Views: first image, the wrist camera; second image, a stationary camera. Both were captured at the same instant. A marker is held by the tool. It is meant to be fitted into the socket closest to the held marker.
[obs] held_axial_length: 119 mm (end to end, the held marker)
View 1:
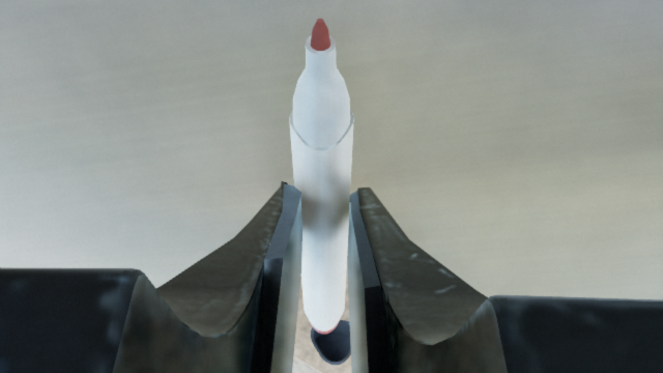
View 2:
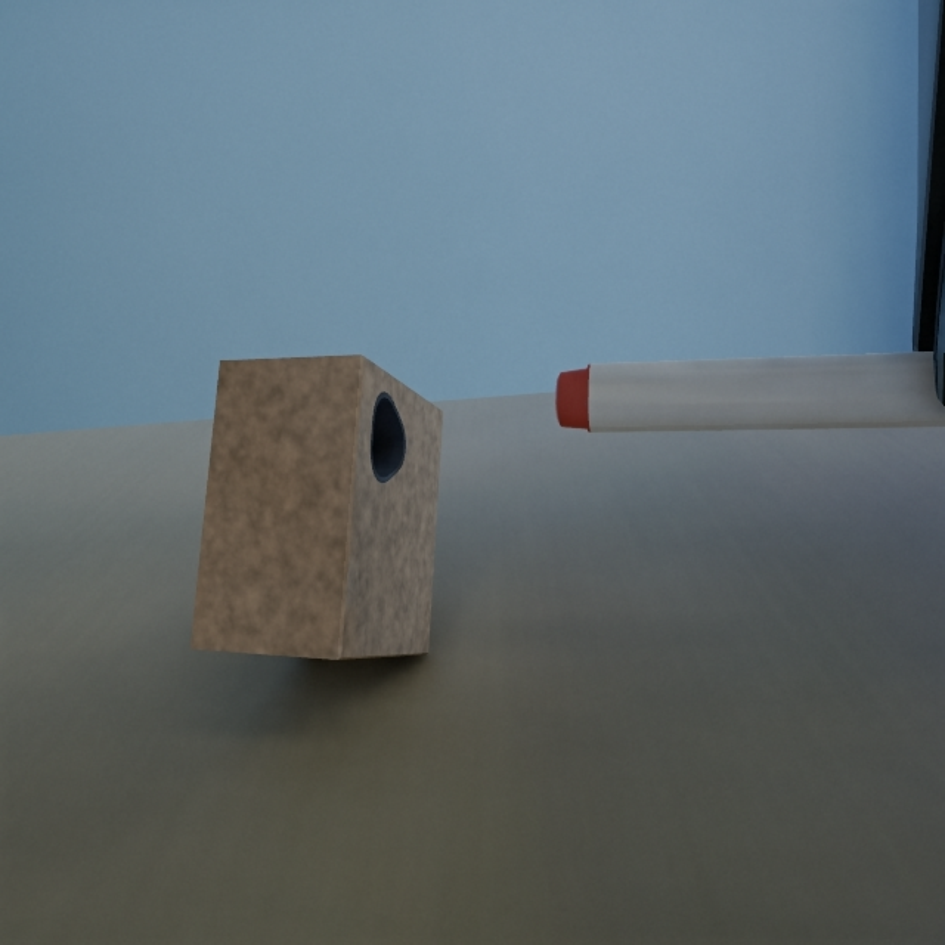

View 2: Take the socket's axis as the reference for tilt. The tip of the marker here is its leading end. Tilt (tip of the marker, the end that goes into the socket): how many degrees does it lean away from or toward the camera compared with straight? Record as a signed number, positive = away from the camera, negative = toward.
-3.1°
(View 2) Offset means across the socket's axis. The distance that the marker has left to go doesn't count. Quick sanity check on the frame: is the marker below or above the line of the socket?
Above
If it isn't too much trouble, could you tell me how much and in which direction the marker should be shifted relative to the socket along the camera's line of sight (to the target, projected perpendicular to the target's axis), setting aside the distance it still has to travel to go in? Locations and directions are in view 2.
3.6 mm toward the camera
